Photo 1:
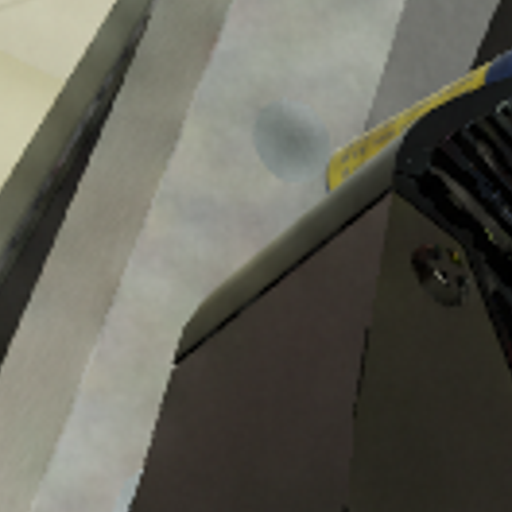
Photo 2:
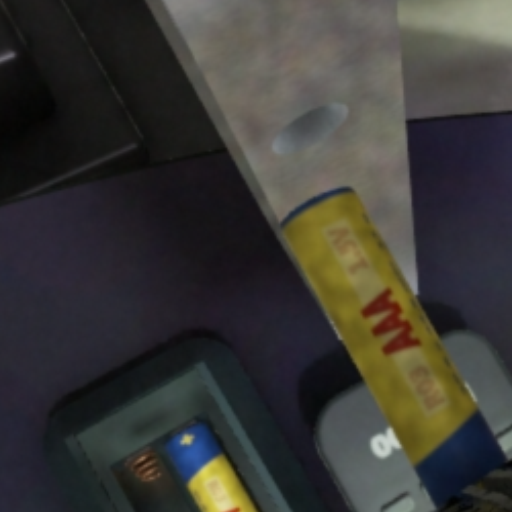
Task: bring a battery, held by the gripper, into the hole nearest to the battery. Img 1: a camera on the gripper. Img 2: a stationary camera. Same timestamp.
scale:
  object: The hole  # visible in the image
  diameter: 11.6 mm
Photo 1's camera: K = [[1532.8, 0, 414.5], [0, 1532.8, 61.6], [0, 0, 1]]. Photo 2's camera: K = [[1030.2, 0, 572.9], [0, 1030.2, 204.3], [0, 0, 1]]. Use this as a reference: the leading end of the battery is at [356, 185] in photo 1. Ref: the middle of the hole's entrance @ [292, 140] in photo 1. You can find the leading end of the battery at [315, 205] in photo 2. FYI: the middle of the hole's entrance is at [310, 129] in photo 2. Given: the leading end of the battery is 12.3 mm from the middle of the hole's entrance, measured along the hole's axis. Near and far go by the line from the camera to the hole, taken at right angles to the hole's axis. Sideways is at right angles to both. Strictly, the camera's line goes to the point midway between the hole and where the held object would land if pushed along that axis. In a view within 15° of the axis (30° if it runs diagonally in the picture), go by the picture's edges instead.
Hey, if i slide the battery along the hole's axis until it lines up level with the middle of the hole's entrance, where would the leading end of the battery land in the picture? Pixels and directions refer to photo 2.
[267, 127]
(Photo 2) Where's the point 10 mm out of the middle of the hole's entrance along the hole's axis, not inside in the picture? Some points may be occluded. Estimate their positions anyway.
[348, 188]
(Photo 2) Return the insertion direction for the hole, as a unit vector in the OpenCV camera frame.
[-0.55, -0.82, 0.18]
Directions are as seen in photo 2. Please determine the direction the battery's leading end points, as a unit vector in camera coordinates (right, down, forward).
[-0.51, -0.85, 0.11]
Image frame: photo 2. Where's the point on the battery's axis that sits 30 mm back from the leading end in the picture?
[432, 413]
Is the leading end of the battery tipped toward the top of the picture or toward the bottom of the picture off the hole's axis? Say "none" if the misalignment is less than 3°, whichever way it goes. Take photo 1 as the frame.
none
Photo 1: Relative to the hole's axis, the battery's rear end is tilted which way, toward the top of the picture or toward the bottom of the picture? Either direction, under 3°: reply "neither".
neither
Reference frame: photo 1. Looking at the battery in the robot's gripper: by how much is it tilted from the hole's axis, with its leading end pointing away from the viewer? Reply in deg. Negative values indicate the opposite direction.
-5
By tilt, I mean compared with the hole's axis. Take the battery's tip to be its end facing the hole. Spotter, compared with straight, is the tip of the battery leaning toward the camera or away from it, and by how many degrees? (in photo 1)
Toward the camera, 5°
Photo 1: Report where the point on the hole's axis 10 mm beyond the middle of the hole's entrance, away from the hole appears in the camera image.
[330, 119]
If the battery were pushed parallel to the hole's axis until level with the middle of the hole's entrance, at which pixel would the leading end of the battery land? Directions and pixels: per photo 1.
[308, 208]
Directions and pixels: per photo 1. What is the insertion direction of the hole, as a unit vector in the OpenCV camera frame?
[-0.55, 0.31, 0.78]
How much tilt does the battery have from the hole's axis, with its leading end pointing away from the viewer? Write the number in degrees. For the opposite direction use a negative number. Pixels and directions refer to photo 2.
-4
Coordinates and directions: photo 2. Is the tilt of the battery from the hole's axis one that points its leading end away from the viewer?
no
